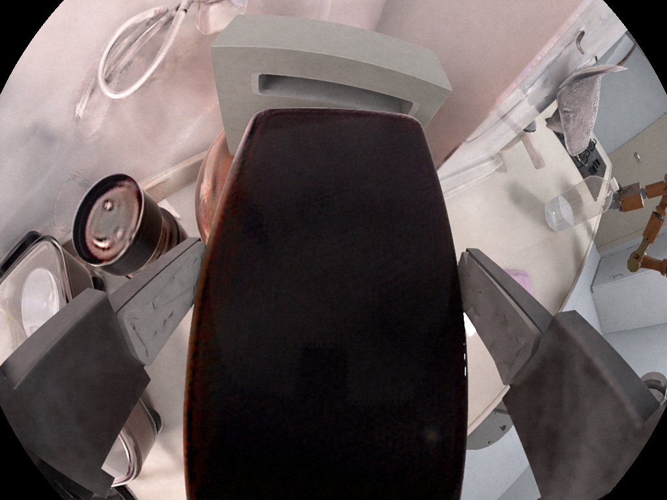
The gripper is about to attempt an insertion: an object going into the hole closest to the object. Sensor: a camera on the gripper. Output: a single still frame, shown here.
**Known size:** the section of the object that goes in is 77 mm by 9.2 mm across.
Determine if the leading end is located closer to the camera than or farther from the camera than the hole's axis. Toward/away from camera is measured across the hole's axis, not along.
Closer
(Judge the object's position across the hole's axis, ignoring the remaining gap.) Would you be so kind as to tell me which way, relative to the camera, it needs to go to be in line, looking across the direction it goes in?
Away from the camera
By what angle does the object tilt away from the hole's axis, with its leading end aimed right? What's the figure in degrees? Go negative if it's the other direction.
0
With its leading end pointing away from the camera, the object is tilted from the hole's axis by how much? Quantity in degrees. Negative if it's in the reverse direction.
9
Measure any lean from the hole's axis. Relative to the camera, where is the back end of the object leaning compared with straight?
Toward the camera
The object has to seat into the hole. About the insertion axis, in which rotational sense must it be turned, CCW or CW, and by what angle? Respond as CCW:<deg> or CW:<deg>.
CW:11
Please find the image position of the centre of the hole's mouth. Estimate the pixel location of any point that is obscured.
(337, 93)
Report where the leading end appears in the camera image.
(336, 114)
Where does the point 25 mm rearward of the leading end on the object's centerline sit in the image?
(334, 148)
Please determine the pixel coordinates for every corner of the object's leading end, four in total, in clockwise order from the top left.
(262, 107), (410, 113), (406, 127), (265, 122)
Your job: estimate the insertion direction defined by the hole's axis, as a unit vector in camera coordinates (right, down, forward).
[0.04, -0.95, 0.29]
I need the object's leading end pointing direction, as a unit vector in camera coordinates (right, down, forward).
[0.03, -0.90, 0.43]
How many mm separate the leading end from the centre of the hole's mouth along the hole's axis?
19.6 mm
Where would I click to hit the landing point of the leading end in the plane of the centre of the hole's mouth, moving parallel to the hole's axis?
(337, 89)
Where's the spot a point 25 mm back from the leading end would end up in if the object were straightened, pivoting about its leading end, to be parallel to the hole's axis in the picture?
(333, 154)
